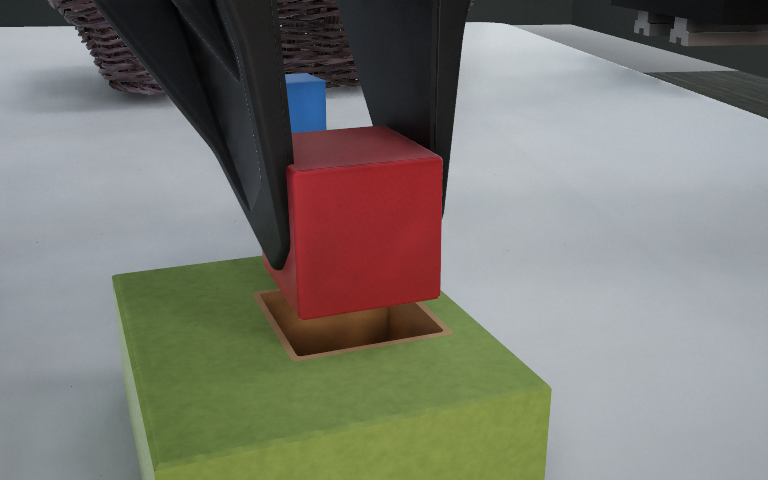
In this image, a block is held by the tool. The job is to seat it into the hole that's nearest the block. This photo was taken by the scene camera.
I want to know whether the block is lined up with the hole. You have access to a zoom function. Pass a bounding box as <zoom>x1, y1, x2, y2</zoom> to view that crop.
<zoom>190, 110, 510, 430</zoom>
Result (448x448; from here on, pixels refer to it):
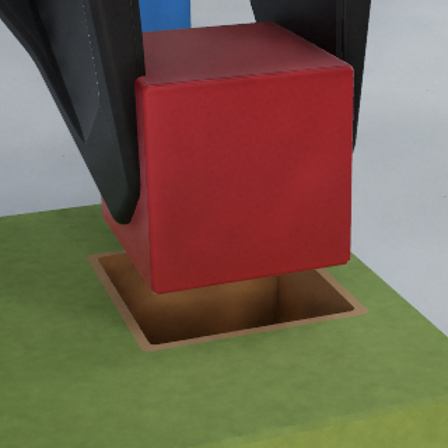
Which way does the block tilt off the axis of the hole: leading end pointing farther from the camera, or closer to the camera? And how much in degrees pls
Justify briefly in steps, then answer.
Leading end at (220, 240)
20 mm back along its center line: (218, 109)
If it were straight, that would be at (219, 109)
The difference has a component of 0.2 px closer to the camera
At about 2.01 px/mm, that's 0.2 / 2.01 = 0.1 mm
Its top leans asin(0.1 / 20) = 0° that way
Final answer: 0 deg
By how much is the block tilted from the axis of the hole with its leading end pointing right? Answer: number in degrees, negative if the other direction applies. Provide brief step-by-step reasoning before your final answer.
Leading end at (220, 240)
20 mm back along its center line: (218, 109)
If it were straight, that would be at (219, 109)
The difference has a component of 0.9 px left
At about 7.15 px/mm, that's 0.9 / 7.15 = 0.1 mm
Its top leans asin(0.1 / 20) = 0° that way
Final answer: 0
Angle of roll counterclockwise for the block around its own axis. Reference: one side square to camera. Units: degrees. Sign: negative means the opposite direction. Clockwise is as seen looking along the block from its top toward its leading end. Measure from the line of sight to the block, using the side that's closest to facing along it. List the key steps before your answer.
Across its leading end, its midline runs from (125, 255) to (311, 227)
Square to the camera, that would run from (122, 243) to (318, 238)
So it's rolled about 18° counterclockwise
Final answer: 18
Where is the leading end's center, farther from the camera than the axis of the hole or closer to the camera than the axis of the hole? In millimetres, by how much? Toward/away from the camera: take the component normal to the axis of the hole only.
Farther, 0.6 mm
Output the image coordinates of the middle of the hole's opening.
(220, 282)
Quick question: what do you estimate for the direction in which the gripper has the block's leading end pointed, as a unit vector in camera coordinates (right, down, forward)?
[0.00, 0.94, 0.34]
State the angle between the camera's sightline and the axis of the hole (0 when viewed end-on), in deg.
65 deg
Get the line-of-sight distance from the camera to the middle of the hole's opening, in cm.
17.4 cm
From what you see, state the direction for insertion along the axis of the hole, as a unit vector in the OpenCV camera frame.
[0.00, 0.94, 0.34]
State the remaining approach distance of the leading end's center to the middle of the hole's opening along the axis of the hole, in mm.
6.4 mm
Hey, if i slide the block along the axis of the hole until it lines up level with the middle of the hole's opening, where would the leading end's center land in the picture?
(221, 280)
